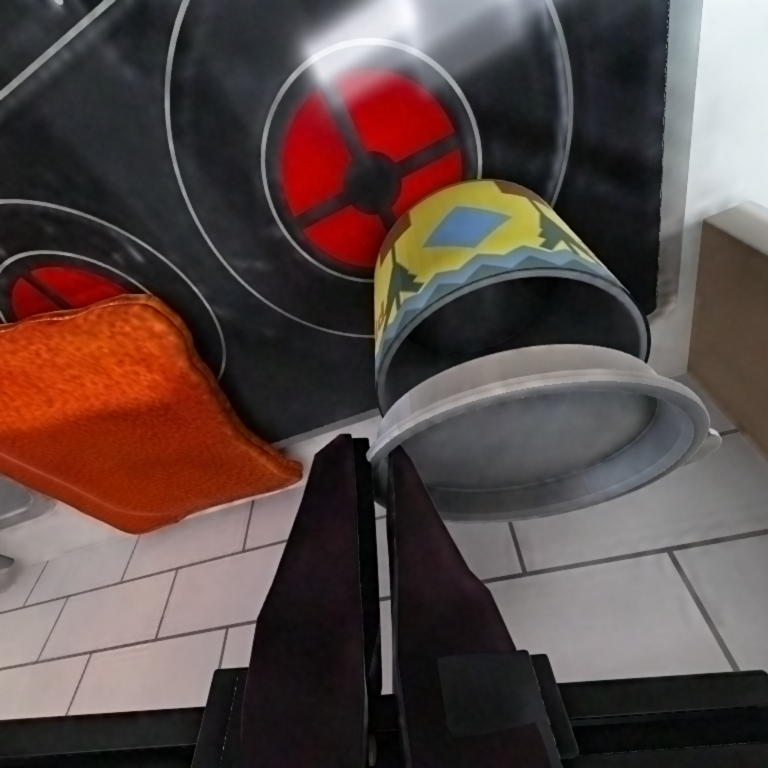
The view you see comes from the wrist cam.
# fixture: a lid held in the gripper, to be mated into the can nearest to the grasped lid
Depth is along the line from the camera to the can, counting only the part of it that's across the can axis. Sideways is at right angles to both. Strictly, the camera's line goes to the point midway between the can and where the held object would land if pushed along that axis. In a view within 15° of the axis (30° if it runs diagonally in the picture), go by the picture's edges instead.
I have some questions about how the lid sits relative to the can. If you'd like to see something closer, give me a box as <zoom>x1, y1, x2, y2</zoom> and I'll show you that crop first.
<zoom>240, 200, 710, 670</zoom>
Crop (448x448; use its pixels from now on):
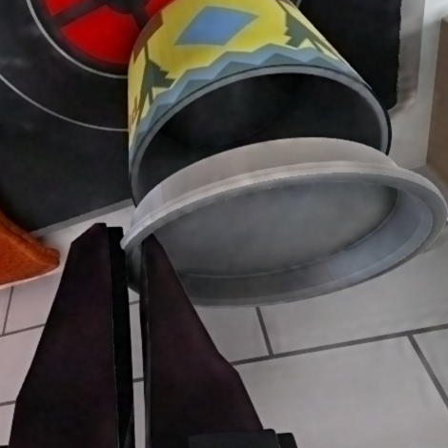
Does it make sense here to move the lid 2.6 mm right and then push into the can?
No. Tilt the lid's back end 3° right and 9° closer to the camera, pivoting on its leading end. Then make that move, and guide it straight in.
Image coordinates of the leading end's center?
[256, 222]
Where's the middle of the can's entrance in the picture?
[253, 179]
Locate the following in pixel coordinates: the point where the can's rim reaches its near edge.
[223, 86]
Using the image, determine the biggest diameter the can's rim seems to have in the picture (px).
250
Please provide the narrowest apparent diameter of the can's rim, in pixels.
162
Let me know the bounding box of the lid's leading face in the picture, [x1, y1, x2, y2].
[130, 136, 401, 271]
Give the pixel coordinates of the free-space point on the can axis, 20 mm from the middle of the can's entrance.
[278, 246]
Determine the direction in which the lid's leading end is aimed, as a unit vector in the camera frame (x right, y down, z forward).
[-0.04, -0.80, 0.59]
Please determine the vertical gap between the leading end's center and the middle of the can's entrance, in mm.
12.7
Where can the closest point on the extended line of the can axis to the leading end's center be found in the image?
[268, 219]
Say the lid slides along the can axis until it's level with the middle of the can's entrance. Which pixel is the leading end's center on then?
[243, 183]
